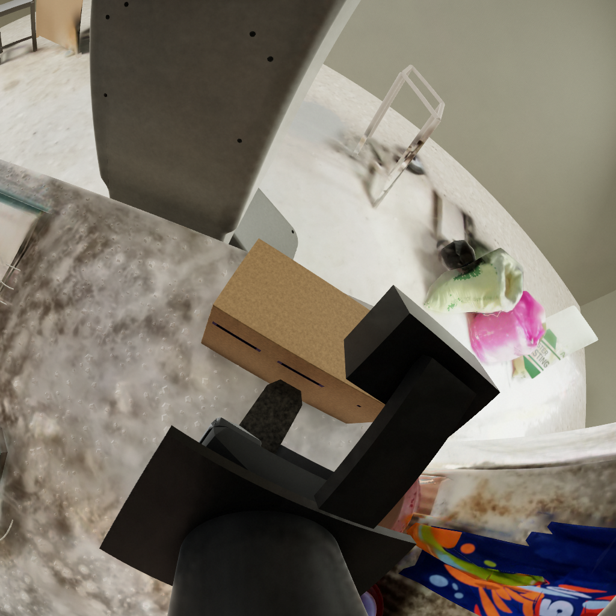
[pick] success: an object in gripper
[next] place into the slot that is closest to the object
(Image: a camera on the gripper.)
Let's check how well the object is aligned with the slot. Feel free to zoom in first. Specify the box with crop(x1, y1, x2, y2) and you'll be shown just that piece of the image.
crop(190, 330, 330, 470)
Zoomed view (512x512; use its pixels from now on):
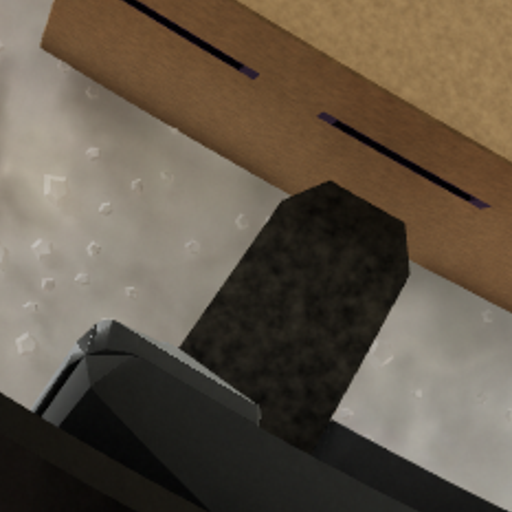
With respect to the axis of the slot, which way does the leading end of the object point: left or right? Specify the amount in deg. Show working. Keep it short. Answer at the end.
Leading end at (367, 202)
30 mm back along its center line: (282, 340)
If it were straight, that would be at (298, 349)
The difference has a component of 18.9 px left
At about 5.68 px/mm, that's 18.9 / 5.68 = 3.3 mm
Its back end leans asin(3.3 / 30) = 6° that way, so its leading end points right
So: right, 6°
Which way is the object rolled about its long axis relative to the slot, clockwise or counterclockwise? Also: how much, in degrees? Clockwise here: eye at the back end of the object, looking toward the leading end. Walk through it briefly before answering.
Across its leading end, its midline runs from (325, 178) to (409, 227)
Matched to the slot, that would run from (327, 175) to (406, 229)
So it's rolled about 20° counterclockwise
So: counterclockwise, 20°
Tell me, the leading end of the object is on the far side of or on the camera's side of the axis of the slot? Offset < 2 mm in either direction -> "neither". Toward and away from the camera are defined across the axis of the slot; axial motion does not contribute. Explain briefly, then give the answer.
Leading end at (367, 202), slot at (404, 162)
Gap along the axis ≈ 10.4 mm
Pushed straight in, it lands at (389, 154)
Its miss has a component of 0.9 px towards the camera
Scale that way ≈ 1.65 px/mm
Offset = 0.9 / 1.65 = 0.5 mm
So: neither
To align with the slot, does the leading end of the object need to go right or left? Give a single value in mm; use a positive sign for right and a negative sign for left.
3.2
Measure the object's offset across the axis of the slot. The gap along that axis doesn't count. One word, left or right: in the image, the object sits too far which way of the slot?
left
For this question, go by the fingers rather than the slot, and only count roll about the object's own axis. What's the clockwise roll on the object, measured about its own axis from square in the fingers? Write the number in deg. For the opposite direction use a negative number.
-22
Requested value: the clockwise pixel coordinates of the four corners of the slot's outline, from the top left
(331, 124), (337, 120), (477, 199), (468, 201)
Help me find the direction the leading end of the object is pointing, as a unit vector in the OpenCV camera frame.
[0.48, -0.73, 0.48]
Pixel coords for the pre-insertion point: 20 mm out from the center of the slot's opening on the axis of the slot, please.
(361, 256)
